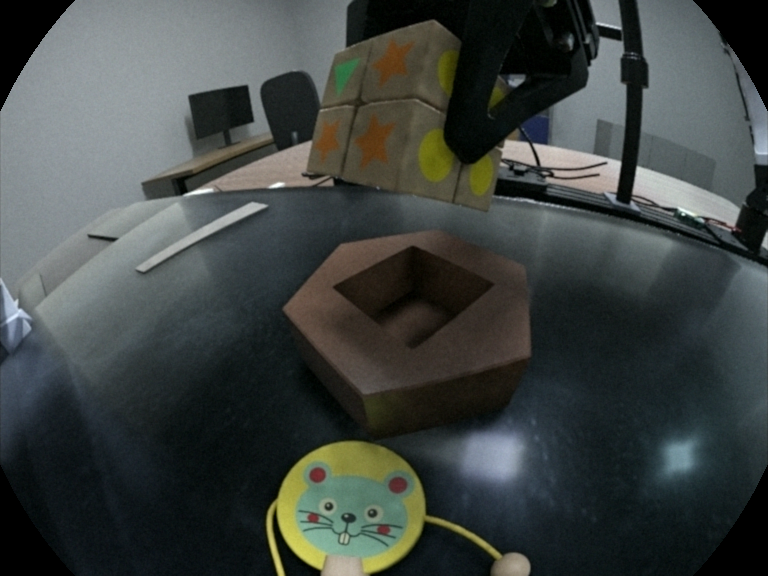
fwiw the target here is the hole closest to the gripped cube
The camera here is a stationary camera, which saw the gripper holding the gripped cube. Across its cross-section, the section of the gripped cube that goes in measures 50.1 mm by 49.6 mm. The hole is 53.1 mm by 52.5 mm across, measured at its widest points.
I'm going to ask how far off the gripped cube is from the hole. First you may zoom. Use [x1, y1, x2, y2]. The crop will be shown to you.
[200, 30, 610, 440]
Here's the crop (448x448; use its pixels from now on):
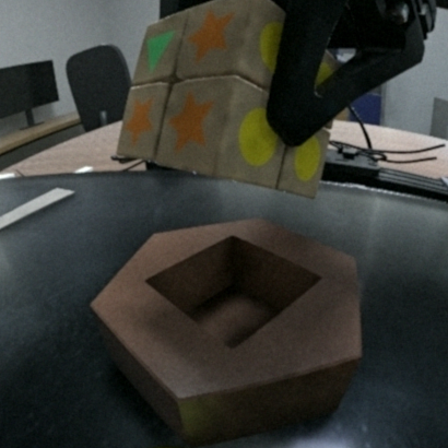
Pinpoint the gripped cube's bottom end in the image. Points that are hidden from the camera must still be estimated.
[214, 176]
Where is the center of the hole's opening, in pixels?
[233, 279]
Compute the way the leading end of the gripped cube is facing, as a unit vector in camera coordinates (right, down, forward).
[-0.22, 0.92, 0.33]
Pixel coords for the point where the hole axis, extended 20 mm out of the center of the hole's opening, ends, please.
[232, 235]
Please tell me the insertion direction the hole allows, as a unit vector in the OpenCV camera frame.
[0.08, 0.80, 0.60]
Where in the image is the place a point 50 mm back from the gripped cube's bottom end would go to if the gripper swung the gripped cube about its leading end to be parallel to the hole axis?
[203, 22]
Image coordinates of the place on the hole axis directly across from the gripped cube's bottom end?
[229, 174]
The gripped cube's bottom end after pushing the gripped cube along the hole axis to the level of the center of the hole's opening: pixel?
[220, 282]
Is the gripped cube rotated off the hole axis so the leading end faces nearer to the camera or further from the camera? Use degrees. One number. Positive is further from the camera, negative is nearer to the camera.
-18
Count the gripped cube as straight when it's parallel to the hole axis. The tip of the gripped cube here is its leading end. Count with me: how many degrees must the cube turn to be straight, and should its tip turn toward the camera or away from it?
18 degrees, away from the camera.
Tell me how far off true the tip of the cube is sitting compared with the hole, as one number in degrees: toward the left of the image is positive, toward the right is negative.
16°
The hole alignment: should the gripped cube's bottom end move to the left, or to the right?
Right
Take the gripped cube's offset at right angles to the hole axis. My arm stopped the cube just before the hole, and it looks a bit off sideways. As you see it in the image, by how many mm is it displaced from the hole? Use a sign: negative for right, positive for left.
+5 mm
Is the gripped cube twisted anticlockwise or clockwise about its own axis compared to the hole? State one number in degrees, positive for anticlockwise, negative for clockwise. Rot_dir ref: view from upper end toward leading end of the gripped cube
0
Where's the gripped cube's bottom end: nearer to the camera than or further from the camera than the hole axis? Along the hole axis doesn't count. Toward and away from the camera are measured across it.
Nearer
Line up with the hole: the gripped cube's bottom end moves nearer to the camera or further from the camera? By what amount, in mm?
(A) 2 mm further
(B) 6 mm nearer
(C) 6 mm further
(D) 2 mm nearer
A
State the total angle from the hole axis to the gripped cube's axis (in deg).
24°
